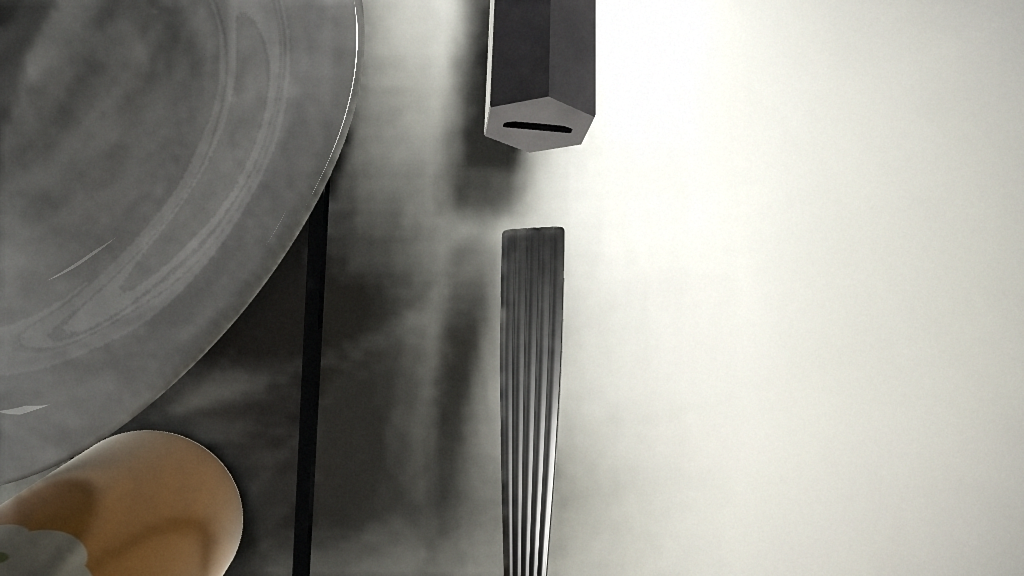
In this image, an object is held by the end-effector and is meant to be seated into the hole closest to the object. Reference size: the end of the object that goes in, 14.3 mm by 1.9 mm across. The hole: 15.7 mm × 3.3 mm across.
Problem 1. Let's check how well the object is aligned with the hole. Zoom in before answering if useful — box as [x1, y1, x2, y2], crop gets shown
[280, 80, 730, 530]
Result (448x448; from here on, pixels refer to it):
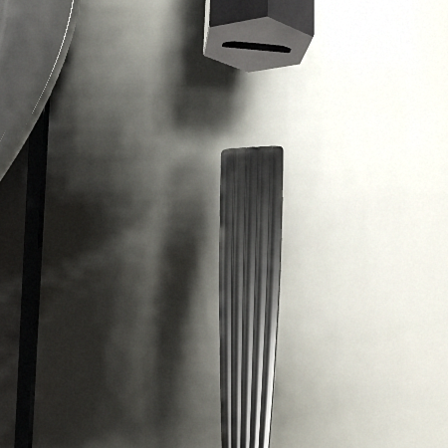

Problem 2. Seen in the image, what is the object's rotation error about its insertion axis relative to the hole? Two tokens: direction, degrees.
anticlockwise 19.5

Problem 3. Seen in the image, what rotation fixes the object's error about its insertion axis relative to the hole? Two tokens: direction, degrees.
clockwise 19.5

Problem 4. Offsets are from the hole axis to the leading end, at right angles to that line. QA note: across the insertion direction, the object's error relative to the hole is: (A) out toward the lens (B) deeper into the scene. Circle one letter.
B

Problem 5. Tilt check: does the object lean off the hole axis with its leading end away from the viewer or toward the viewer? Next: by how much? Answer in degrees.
away, 2.4°

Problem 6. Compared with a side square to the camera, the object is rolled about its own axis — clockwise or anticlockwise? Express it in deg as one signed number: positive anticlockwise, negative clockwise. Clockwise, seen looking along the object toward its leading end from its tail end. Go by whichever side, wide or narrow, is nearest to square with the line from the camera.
+10.8
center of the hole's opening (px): (257, 46)
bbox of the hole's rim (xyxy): [221, 41, 291, 52]
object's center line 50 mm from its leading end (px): (247, 373)
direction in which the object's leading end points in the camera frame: [0.03, -0.95, 0.31]
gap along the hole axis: 22 mm
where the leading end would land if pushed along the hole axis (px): (254, 59)
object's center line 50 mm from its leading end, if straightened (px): (246, 374)
